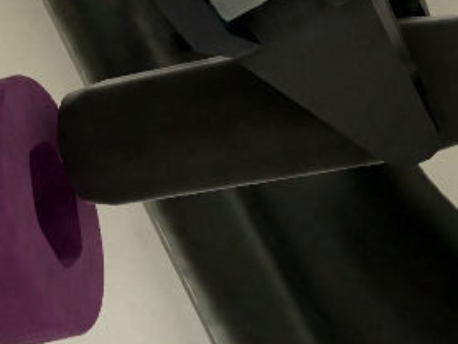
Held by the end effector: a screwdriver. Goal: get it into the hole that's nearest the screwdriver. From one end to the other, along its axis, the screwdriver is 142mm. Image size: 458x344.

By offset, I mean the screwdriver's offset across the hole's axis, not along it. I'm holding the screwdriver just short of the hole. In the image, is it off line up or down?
up

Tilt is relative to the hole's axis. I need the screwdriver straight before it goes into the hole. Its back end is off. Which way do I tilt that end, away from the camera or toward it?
Away from the camera.

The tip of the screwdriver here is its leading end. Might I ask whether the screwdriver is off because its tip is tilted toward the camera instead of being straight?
No

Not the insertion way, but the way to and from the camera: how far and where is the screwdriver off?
5 mm too far from the camera

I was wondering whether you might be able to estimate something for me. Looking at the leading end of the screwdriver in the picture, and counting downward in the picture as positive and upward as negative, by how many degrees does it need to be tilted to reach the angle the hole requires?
+4°

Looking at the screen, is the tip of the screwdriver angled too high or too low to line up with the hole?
Too high

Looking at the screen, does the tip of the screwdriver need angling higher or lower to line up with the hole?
Lower
